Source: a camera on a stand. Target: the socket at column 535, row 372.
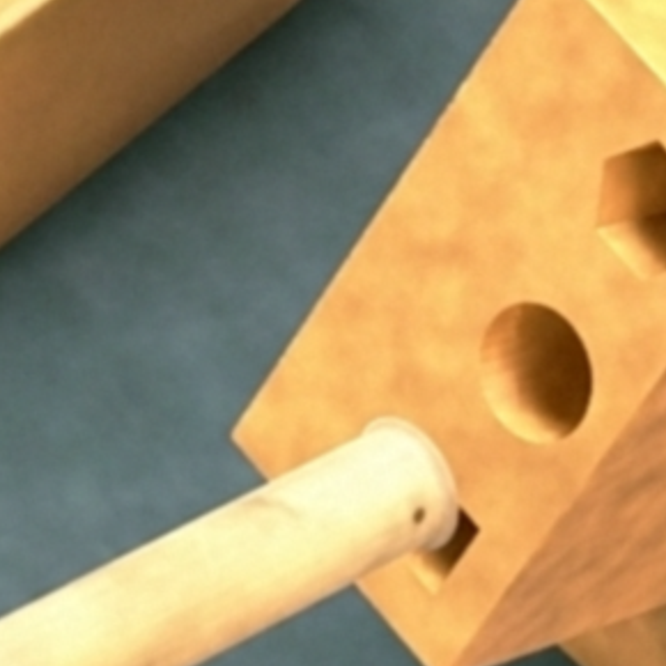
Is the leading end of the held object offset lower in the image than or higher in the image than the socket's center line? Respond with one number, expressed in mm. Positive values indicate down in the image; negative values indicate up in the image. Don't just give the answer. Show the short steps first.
Leading end at [407, 483], socket at [535, 372]
Gap along the axis ≈ 21.6 mm
Pushed straight in, it lands at [518, 449]
Its miss has a component of 68.7 px down in the image
Scale that way ≈ 8.1 px/mm
Offset = 68.7 / 8.1 = 8.5 mm
Answer: 8.5
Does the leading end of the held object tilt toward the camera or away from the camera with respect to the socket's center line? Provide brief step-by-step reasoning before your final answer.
If it were straight, the held object would be seen about 41° from end-on
It's seen about 52° from end-on
Its rear end leans 52 - 41 = 11° away from the camera, so its leading end points toward the camera
Answer: Toward
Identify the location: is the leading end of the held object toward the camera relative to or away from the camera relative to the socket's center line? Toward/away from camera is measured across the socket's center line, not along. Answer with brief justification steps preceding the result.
Leading end at [407, 483], socket at [535, 372]
Gap along the axis ≈ 21.6 mm
Pushed straight in, it lands at [518, 449]
Its miss has a component of 38.6 px away from the camera
Scale that way ≈ 6.21 px/mm
Offset = 38.6 / 6.21 = 6.2 mm
Answer: Away
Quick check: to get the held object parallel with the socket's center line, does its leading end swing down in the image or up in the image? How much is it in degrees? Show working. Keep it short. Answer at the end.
Leading end at [407, 483]
30 mm back along its center line: [226, 576]
If it were straight, that would be at [244, 533]
The difference has a component of 36.3 px down in the image
At about 8.6 px/mm, that's 36.3 / 8.6 = 4.2 mm
Its rear end leans asin(4.2 / 30) = 8° that way, so its leading end points up in the image
Answer: 8° down
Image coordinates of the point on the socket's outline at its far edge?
[482, 388]
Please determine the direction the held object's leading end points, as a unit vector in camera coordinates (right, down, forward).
[0.70, -0.33, 0.64]
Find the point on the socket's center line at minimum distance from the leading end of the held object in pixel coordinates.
[424, 404]
